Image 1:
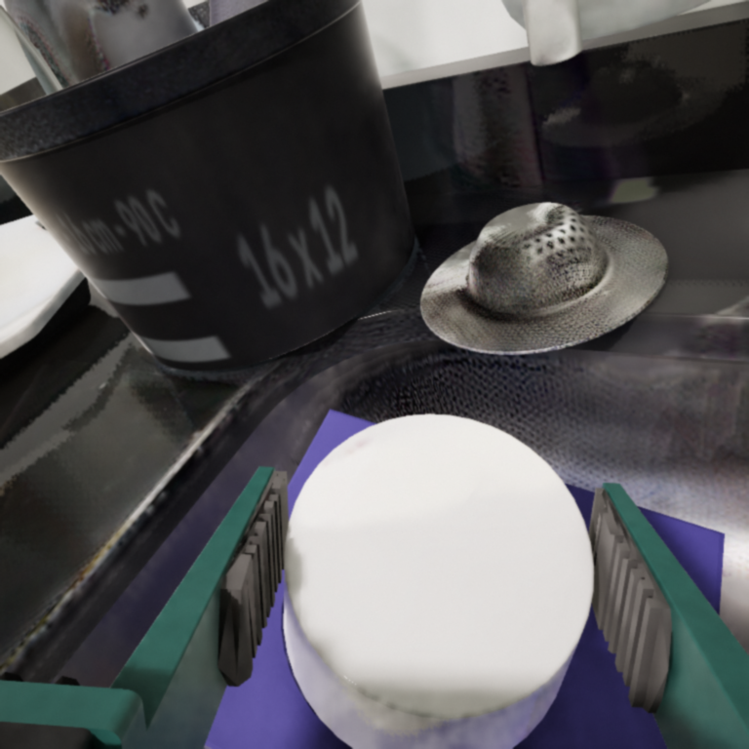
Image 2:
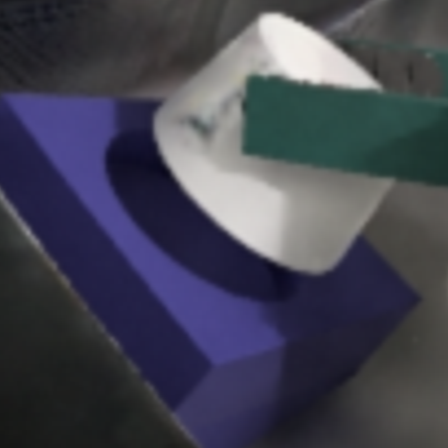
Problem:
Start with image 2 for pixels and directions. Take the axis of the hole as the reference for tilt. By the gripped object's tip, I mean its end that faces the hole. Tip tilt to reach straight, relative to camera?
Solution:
2.1° away from the camera.
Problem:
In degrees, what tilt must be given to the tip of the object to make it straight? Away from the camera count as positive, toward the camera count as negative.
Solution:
+2.1°
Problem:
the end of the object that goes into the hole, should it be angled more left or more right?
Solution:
right
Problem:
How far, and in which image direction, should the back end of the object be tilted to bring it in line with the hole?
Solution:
3.0° to the left
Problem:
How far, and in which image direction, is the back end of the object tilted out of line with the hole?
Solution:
3.0° to the right
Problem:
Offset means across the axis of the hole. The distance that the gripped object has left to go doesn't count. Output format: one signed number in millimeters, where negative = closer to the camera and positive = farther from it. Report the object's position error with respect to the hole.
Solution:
2.7
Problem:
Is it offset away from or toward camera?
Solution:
Away
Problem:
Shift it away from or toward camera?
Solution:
Toward
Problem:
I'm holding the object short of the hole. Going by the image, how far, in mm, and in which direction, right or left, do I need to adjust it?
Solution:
5.2 mm, left
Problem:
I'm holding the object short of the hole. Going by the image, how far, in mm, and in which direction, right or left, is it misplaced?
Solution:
5.2 mm, right
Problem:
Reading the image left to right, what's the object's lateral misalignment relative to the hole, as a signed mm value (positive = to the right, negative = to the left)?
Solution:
+5.2 mm
